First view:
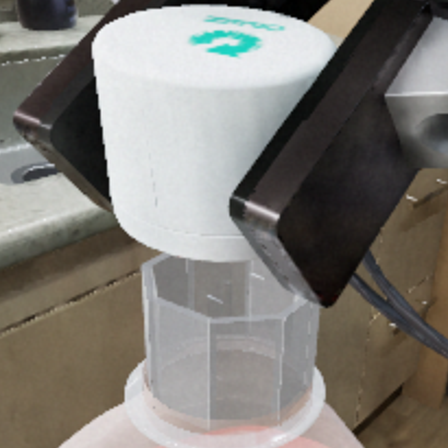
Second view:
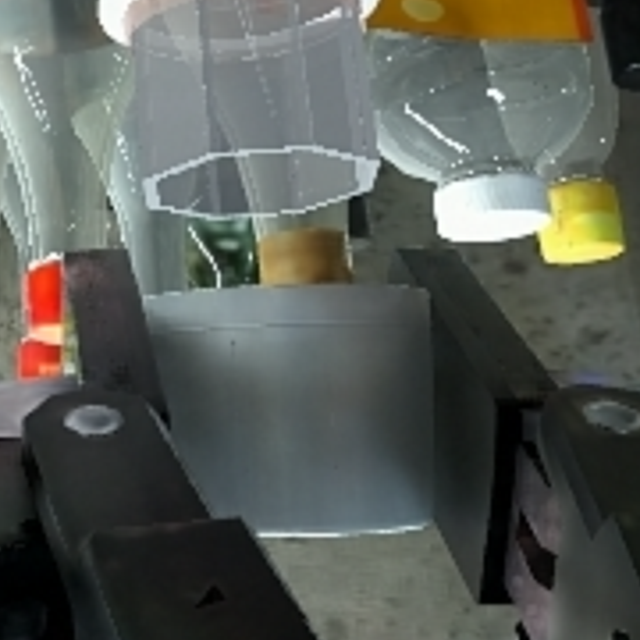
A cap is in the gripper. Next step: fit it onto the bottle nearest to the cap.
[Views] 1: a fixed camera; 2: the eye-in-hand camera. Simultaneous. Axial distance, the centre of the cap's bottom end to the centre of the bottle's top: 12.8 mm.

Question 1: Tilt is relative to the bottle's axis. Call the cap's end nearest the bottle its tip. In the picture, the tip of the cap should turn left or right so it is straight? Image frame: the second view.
left
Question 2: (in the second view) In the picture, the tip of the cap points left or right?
right
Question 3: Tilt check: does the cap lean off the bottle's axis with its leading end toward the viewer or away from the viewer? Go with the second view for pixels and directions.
toward
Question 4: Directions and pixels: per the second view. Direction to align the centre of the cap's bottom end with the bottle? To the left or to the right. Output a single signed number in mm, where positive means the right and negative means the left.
0
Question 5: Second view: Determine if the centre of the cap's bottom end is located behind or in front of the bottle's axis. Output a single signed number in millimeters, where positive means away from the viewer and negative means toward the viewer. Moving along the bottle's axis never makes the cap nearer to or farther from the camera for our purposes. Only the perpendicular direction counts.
0
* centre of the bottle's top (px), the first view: [232, 277]
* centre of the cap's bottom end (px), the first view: [236, 201]
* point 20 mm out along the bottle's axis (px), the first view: [235, 154]
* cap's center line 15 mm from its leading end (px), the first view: [227, 102]
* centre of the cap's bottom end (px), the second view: [273, 299]
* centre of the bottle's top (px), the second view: [259, 185]
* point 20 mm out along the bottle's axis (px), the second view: [278, 367]
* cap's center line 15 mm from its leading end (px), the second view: [283, 443]
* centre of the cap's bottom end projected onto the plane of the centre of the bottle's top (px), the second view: [260, 184]
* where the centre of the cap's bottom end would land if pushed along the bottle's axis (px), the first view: [234, 277]
